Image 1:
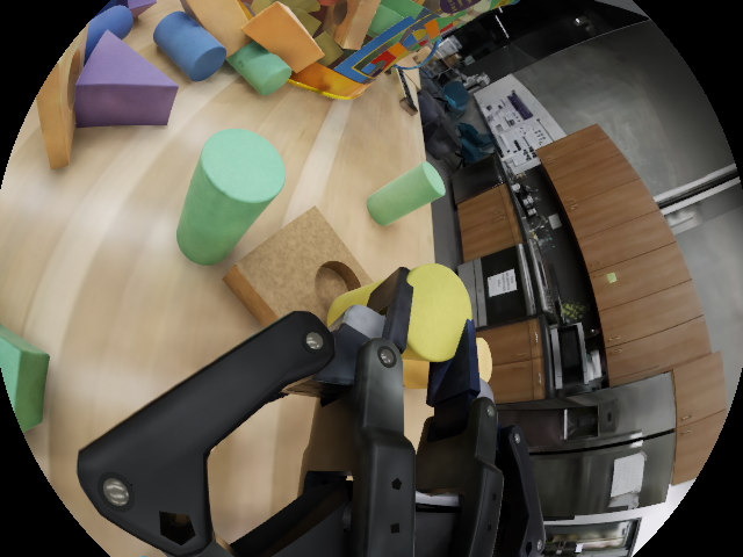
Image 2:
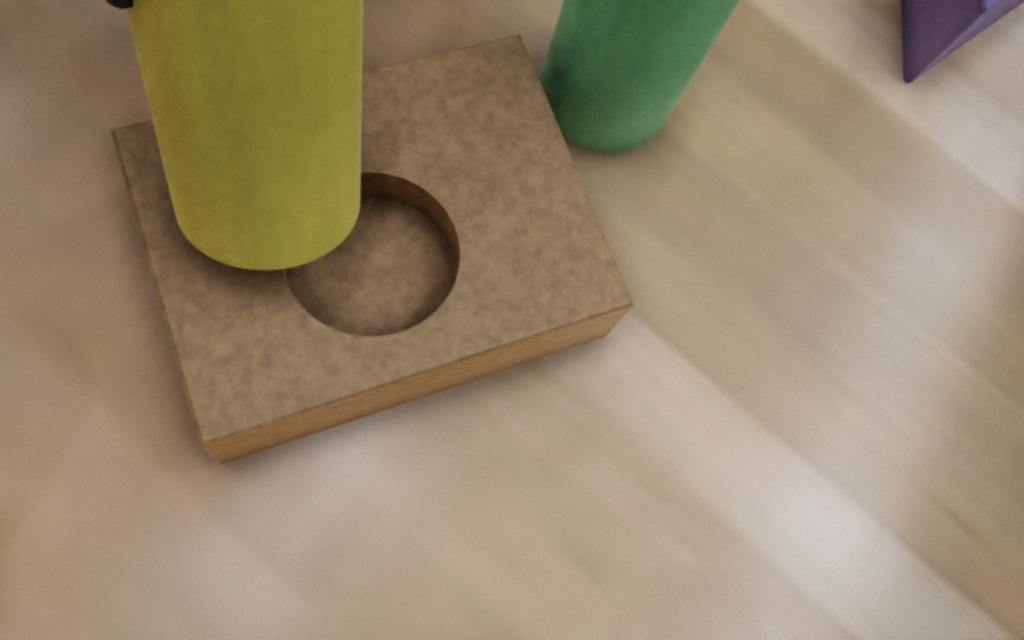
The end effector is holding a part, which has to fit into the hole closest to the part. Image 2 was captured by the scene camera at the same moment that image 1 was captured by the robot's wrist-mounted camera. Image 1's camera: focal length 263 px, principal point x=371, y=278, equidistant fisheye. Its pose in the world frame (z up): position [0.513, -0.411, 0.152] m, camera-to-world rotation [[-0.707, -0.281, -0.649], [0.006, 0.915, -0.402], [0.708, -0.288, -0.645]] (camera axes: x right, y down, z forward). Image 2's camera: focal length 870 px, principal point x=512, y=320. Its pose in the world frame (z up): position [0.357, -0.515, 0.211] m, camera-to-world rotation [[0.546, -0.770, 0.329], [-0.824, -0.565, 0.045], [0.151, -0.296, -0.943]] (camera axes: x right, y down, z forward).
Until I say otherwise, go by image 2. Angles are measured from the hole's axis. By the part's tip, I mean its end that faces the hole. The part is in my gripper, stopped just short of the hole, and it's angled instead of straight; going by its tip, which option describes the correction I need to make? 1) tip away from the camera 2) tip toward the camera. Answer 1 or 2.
1
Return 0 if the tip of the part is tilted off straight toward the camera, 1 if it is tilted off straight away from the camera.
0
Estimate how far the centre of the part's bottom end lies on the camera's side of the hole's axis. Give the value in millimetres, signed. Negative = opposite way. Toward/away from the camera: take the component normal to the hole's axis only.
-10.5
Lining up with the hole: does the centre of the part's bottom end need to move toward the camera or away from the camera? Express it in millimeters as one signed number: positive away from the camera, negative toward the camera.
-10.5
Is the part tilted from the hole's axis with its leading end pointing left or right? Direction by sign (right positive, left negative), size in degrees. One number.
-3
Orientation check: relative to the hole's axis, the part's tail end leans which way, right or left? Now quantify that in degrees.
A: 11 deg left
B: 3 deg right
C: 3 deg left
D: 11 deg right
B
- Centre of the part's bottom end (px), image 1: x=355, y=322
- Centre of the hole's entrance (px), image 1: x=340, y=289
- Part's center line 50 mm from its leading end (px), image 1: x=404, y=317
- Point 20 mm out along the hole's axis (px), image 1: x=361, y=281
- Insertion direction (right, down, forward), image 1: [-0.71, 0.29, 0.65]
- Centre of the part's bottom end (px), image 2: x=269, y=203
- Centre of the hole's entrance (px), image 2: x=371, y=252
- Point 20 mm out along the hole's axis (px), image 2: x=371, y=215
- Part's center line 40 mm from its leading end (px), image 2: x=251, y=47
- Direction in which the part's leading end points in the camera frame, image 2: [-0.14, 0.58, 0.80]
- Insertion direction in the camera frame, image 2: [-0.15, 0.30, 0.94]
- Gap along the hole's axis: 8.2 mm
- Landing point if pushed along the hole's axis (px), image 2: x=273, y=219
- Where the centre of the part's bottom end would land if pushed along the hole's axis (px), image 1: x=347, y=324
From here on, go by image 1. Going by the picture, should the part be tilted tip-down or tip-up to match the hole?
tip-down
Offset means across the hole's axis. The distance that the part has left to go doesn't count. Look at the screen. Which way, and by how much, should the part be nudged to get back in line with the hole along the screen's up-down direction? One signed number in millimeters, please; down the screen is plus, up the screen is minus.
-22.5 mm
